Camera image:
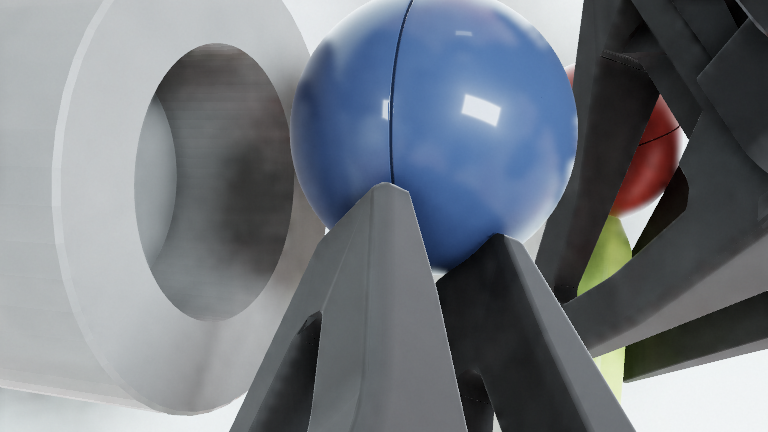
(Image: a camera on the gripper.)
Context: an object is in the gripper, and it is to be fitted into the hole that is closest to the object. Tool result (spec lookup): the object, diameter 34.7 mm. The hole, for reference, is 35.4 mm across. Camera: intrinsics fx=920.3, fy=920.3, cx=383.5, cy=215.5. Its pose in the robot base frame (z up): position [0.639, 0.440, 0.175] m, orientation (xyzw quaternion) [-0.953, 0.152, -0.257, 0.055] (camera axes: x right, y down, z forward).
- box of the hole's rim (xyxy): [134, 43, 293, 321]
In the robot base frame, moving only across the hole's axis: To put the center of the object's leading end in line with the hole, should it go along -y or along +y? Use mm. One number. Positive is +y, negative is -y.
-6.0
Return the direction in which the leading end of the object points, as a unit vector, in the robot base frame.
[-0.62, 0.34, -0.71]
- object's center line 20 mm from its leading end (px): (453, 132)
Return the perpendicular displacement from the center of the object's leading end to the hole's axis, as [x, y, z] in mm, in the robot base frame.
[-5.0, -6.0, 0.8]
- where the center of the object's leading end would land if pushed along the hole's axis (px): (243, 132)
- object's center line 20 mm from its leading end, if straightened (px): (448, 133)
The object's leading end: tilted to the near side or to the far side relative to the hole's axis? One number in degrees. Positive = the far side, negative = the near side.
-7
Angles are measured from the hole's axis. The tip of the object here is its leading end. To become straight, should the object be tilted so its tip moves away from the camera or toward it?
It should be tilted so its tip moves away from the camera.
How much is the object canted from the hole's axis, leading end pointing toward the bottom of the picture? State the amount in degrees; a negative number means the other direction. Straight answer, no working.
1
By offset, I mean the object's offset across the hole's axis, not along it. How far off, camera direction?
4.1 mm too far from the camera.
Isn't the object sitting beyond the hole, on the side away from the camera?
Yes
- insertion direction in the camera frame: [-0.91, -0.04, 0.41]
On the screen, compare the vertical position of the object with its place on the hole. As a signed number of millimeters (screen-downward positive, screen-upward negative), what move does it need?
+6.7 mm
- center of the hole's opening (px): (224, 183)
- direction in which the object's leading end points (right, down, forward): [-0.95, -0.03, 0.30]
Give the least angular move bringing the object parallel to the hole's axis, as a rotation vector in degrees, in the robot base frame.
[-1, -6, -2]
